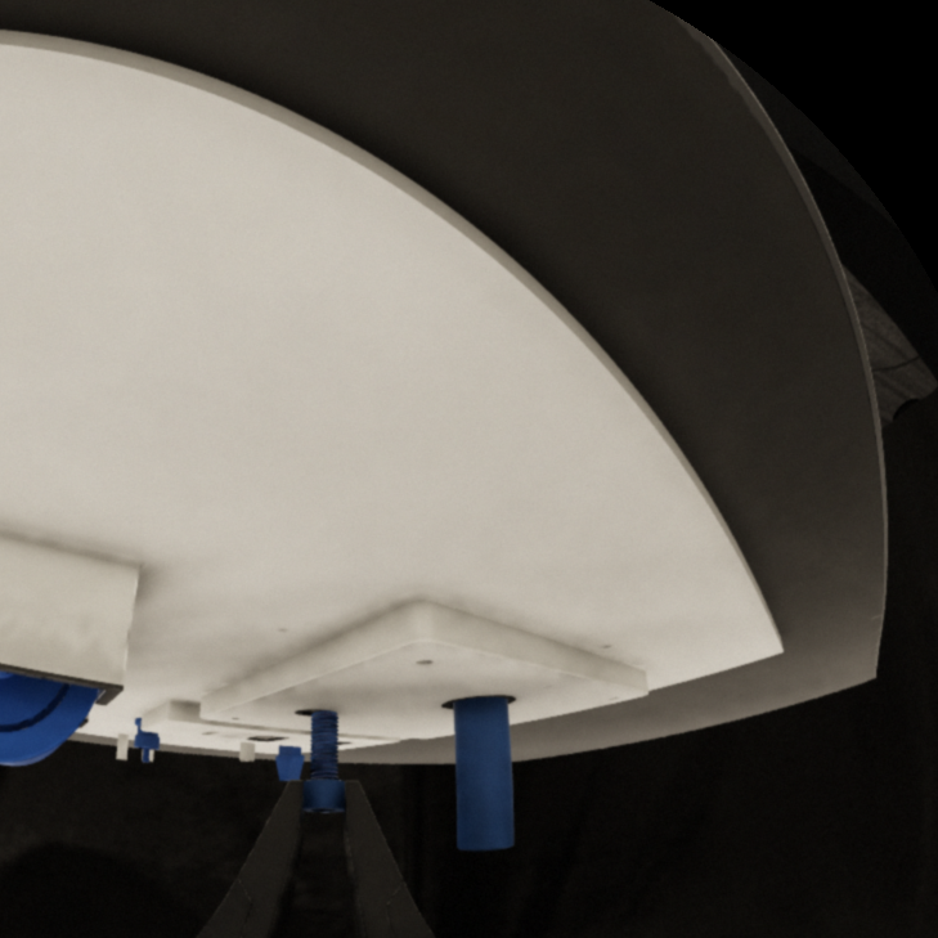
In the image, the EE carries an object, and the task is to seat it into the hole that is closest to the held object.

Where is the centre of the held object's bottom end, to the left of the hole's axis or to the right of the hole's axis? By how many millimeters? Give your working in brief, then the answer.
Leading end at (324, 714), hole at (315, 713)
Gap along the axis ≈ 1.2 mm
Pushed straight in, it lands at (324, 710)
Its miss has a component of 9.5 px right
Scale that way ≈ 3.31 px/mm
Offset = 9.5 / 3.31 = 2.9 mm
Answer: 2.9 mm right
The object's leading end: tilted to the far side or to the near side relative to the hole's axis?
Far side
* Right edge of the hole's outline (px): (329, 713)
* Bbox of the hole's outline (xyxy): [301, 710, 329, 715]
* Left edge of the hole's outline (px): (300, 712)
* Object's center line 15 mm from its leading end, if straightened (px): (324, 764)
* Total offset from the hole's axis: 5.7 mm
